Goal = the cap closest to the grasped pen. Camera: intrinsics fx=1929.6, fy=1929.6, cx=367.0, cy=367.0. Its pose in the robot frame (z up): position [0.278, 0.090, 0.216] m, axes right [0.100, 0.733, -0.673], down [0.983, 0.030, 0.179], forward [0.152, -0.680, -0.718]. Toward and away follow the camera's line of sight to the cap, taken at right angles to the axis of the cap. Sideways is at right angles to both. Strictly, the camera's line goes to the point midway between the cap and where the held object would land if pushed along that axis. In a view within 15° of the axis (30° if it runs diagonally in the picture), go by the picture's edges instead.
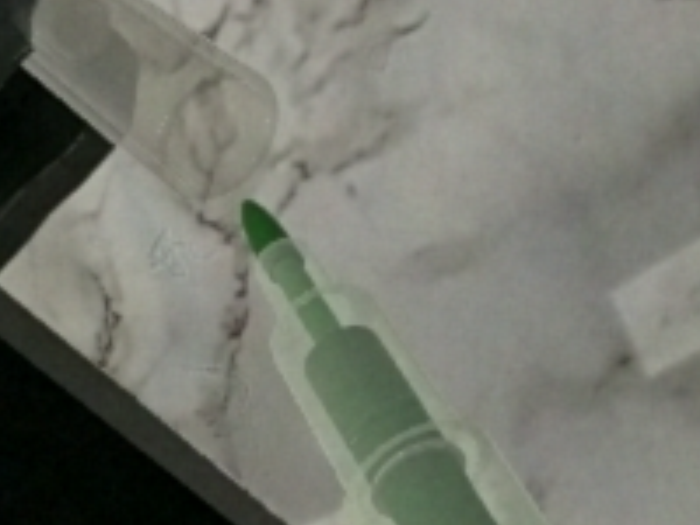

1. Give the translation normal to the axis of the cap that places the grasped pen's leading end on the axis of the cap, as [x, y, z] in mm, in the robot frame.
[-0.7, 0.8, -3.3]
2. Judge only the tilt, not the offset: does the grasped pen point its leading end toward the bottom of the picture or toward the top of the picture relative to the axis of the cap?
up
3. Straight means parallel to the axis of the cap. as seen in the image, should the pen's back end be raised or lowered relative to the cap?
it should be raised.
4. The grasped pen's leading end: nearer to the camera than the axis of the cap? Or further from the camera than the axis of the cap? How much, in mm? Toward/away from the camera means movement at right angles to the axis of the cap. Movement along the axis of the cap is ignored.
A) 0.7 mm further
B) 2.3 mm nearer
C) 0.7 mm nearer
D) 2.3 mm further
B
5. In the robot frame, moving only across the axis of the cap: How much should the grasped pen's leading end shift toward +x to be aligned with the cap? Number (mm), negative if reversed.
-0.7
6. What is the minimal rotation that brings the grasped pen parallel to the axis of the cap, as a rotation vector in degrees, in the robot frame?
[-10, 4, 10]
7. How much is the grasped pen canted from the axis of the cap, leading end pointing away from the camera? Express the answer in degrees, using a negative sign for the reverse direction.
4
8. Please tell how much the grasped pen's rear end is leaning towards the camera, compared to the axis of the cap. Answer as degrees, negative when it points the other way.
4
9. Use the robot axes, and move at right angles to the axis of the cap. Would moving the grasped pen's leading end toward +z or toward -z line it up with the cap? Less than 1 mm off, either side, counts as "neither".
-z
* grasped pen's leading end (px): (244, 201)
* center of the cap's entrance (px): (219, 135)
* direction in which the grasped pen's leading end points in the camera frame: [-0.42, -0.65, 0.63]
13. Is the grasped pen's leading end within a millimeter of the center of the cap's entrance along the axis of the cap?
no
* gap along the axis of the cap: 8.0 mm
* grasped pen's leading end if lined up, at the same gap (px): (286, 185)
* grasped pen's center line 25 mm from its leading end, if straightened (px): (488, 388)
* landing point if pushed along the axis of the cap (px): (178, 150)
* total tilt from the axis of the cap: 15 degrees
